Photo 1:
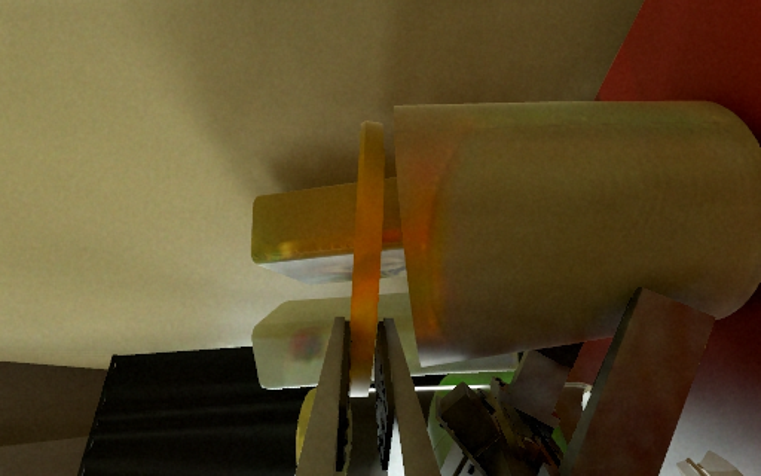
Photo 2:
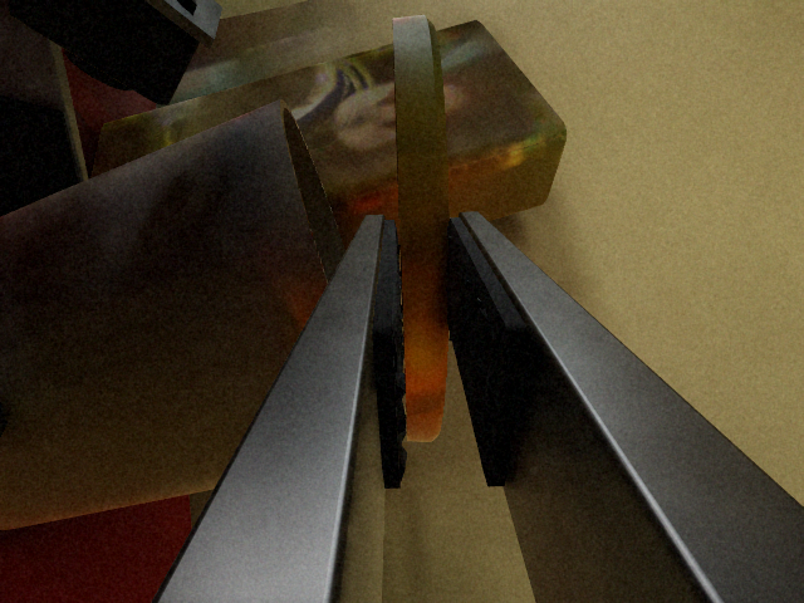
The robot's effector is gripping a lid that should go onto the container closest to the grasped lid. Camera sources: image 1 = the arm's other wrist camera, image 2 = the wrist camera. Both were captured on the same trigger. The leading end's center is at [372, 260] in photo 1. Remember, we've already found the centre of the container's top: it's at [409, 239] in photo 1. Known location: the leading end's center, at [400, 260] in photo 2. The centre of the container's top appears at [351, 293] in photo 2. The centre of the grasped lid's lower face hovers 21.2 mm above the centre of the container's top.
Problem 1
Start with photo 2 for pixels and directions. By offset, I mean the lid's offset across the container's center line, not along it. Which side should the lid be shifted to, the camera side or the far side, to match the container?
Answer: The far side, 6 mm.
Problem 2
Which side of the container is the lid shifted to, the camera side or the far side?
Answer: The camera side, 6 mm.
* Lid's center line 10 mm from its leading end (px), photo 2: [427, 259]
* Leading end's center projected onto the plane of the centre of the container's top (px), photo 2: [344, 277]
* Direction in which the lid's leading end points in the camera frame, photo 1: [1.00, 0.05, 0.07]
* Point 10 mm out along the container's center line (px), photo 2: [376, 286]
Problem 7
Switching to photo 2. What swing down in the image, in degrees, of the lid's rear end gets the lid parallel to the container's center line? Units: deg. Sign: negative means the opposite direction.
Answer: -15
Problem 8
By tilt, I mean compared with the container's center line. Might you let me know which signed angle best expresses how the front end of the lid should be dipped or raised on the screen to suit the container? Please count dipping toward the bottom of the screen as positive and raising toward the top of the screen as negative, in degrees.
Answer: +15°
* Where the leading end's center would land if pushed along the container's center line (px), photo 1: [411, 256]
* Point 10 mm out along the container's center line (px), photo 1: [391, 241]
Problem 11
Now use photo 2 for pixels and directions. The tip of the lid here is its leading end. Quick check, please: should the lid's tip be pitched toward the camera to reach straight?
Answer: Yes
